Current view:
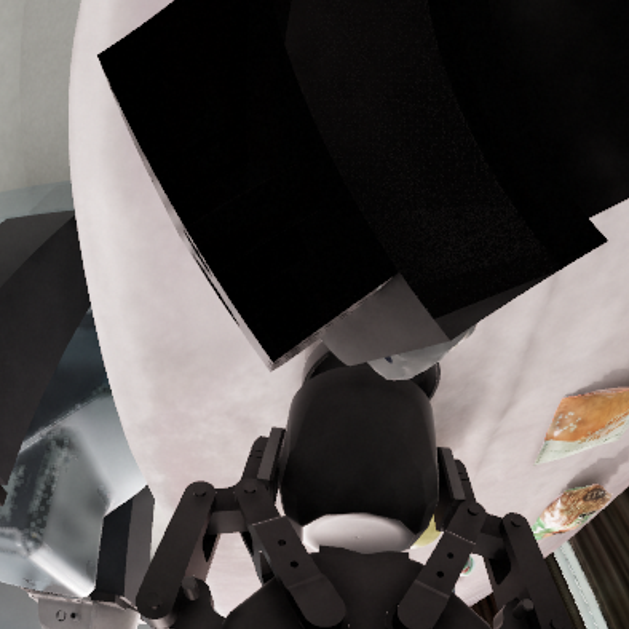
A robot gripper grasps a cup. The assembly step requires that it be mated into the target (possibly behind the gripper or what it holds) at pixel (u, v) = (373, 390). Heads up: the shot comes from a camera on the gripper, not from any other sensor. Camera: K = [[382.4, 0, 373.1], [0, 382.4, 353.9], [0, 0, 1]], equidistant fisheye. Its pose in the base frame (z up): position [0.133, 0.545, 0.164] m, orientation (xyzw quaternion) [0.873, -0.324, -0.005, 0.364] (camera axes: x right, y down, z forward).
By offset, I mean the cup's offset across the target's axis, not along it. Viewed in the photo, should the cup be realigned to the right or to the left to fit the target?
Right

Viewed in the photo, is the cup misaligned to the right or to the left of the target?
Left

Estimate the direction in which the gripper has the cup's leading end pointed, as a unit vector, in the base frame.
[0.13, -0.20, -0.97]

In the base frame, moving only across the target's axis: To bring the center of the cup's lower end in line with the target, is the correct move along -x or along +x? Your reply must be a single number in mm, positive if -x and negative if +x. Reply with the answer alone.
-7.6

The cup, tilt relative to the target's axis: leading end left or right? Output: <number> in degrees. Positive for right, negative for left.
12.0

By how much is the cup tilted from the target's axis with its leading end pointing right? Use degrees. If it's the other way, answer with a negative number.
12.0

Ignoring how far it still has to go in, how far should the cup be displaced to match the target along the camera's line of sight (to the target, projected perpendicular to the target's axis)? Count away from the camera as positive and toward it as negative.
+6.3 mm

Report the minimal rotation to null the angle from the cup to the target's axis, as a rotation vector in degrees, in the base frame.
[12, 8, 0]

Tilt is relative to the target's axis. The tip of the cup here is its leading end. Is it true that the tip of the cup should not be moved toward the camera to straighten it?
No
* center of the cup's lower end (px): (361, 422)
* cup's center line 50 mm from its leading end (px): (358, 504)
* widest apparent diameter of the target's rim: 134 px
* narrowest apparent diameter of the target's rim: 91 px
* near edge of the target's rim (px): (359, 340)
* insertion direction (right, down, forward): [-0.23, -0.64, 0.74]
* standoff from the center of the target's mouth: 25.0 mm
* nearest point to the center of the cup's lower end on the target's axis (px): (383, 423)
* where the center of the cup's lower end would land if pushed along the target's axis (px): (351, 388)
